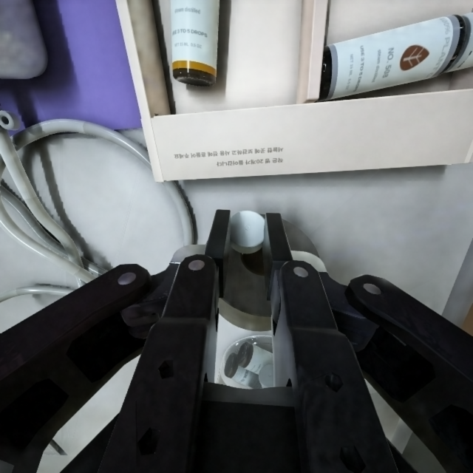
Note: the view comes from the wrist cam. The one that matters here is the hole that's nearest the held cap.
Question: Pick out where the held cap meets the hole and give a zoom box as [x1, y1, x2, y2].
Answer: [170, 170, 310, 310]
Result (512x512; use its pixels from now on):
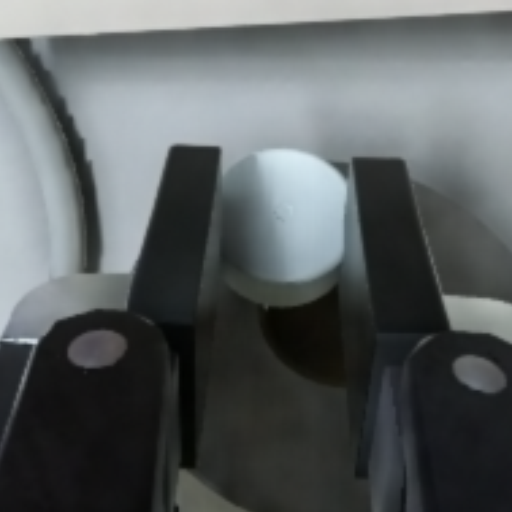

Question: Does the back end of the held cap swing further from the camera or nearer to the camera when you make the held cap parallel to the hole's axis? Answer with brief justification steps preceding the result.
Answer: Leading end at [280, 240]
10 mm back along its center line: [283, 211]
If it were straight, that would be at [287, 197]
The difference has a component of 13.5 px nearer to the camera
At about 5.31 px/mm, that's 13.5 / 5.31 = 2.5 mm
Its back end leans asin(2.5 / 10) = 14° that way, so its leading end points further from the camera
So: further

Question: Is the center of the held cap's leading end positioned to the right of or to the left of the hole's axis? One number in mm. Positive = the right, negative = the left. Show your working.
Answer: Leading end at [280, 240], hole at [338, 314]
Gap along the axis ≈ 14.5 mm
Pushed straight in, it lands at [272, 292]
Its miss has a component of 68.9 px to the left
Scale that way ≈ 5.98 px/mm
Offset = 68.9 / 5.98 = 11.5 mm
So: -11.5

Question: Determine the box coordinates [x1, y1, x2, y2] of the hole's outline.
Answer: [265, 256, 412, 381]

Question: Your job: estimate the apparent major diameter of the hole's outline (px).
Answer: 149 px

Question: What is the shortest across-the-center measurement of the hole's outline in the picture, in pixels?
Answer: 123 px

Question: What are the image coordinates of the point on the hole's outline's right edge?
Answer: [412, 331]

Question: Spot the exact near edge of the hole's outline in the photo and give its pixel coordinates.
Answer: [326, 379]

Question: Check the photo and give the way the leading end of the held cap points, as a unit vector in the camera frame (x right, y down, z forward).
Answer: [0.00, 0.39, 0.92]
